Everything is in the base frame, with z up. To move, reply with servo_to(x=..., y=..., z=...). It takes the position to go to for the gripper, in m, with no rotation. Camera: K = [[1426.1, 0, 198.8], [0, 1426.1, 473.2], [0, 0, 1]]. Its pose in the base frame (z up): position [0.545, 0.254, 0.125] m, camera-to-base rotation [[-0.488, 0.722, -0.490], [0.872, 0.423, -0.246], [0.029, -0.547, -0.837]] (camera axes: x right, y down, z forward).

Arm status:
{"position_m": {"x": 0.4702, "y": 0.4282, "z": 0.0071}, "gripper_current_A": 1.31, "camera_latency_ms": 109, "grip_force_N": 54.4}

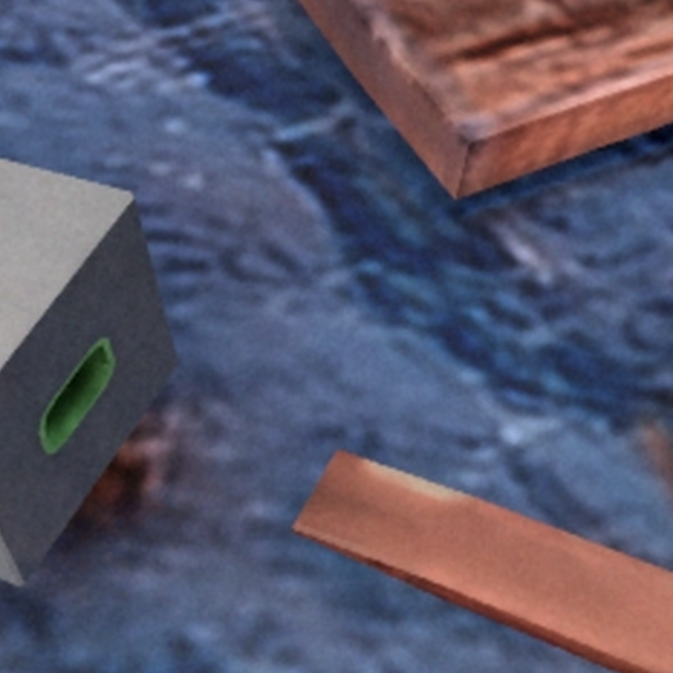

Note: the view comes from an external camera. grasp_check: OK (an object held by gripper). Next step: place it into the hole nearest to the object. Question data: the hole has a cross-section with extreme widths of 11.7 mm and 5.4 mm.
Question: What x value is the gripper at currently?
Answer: 0.4702
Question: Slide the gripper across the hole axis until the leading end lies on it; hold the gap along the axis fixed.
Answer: servo_to(x=0.4710, y=0.4275, z=0.0105)
